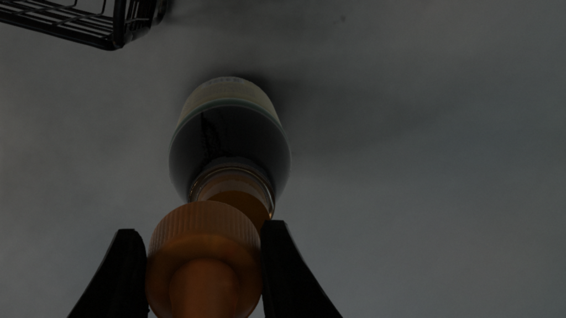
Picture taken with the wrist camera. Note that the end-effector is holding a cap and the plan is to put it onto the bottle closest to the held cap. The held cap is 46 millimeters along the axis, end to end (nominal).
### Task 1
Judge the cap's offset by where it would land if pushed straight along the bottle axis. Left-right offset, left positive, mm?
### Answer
8.1 mm

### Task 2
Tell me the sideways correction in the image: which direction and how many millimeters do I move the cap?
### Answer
Right, 8.1 mm

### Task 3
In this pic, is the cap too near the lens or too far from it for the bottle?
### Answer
Too near

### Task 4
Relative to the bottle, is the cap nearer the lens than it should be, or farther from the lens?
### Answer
Nearer
